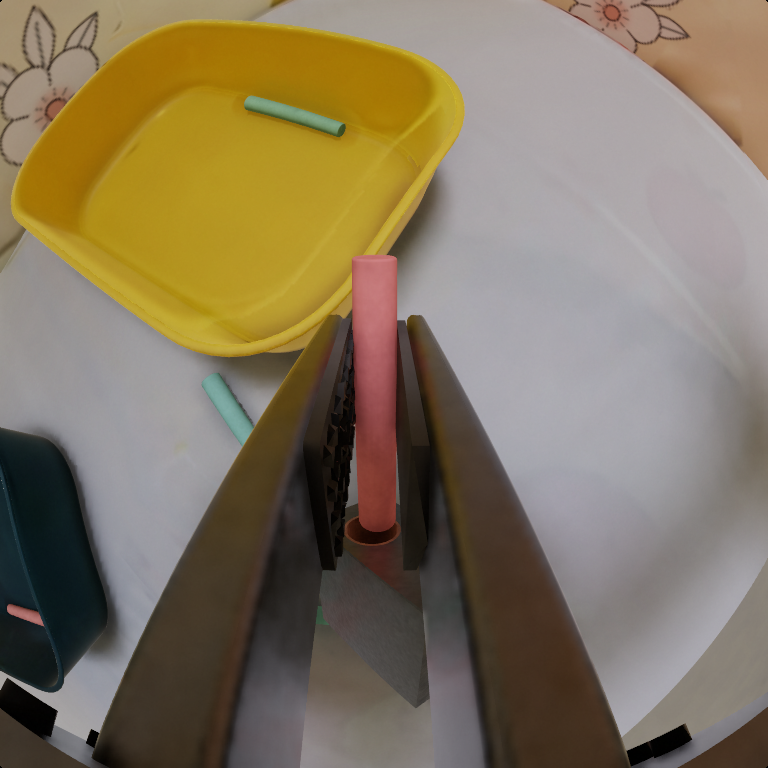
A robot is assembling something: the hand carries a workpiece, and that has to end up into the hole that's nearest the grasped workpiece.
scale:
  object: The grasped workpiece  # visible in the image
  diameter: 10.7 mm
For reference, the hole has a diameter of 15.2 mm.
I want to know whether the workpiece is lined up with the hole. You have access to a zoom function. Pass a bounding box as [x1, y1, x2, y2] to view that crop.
[260, 360, 470, 570]
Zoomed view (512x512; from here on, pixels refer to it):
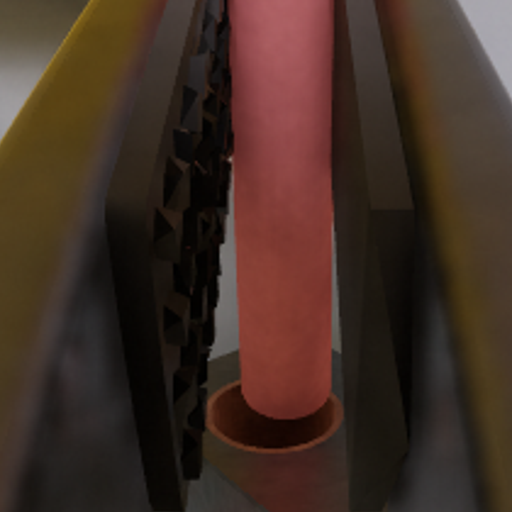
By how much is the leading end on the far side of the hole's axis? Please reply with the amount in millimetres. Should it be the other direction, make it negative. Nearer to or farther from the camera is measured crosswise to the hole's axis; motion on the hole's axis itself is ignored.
1
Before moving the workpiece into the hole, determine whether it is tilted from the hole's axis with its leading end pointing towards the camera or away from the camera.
Away
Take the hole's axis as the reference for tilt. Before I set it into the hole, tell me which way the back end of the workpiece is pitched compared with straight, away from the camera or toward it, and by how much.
Toward the camera by 14°
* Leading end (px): [286, 388]
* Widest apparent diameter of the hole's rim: 126 px
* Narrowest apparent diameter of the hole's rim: 70 px
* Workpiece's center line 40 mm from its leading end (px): [282, 99]
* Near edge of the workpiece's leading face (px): [286, 421]
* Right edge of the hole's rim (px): [336, 410]
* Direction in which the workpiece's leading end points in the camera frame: [0.00, 0.90, 0.44]
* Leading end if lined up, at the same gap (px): [273, 392]
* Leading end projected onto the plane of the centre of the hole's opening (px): [286, 408]
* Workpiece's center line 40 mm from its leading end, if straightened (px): [284, 65]
